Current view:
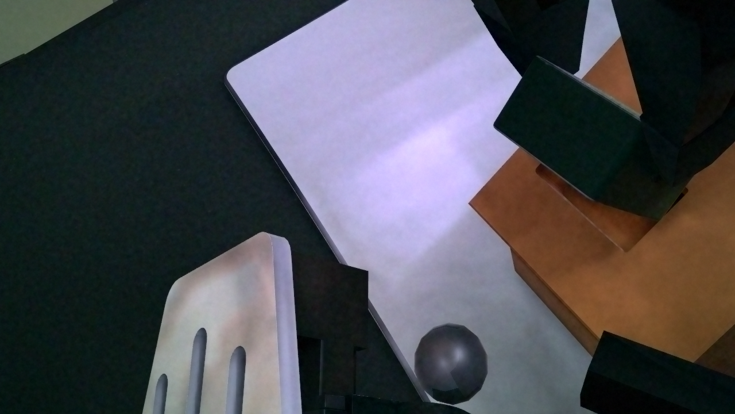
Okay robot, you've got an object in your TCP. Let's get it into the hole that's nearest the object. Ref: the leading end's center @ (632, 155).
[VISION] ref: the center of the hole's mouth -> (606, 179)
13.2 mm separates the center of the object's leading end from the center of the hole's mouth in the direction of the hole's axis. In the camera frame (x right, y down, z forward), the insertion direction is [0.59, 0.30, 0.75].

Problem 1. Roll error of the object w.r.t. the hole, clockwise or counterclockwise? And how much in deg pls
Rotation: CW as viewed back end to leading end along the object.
Counterclockwise, 4 degrees

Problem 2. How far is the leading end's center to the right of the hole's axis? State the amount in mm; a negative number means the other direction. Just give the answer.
11.6

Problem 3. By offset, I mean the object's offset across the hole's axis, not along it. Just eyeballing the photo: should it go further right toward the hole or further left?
It should go further left.
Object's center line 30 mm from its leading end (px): (573, 129)

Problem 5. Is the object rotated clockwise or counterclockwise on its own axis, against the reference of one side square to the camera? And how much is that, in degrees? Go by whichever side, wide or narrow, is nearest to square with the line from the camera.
Clockwise, 8 degrees
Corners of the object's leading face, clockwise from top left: (606, 93), (711, 157), (661, 224), (565, 154)
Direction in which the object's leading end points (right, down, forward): [0.73, 0.17, 0.67]
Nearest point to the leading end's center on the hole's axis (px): (590, 164)

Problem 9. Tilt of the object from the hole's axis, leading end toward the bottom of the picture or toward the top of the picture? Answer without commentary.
Up

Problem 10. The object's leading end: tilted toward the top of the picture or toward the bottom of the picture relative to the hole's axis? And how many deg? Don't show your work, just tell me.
Up, 5 degrees

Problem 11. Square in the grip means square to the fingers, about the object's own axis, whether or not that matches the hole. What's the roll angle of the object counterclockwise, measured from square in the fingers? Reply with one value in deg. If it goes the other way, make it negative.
4

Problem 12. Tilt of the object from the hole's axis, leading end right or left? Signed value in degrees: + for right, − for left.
11

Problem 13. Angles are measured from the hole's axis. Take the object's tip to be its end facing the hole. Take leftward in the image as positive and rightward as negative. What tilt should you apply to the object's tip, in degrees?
11°
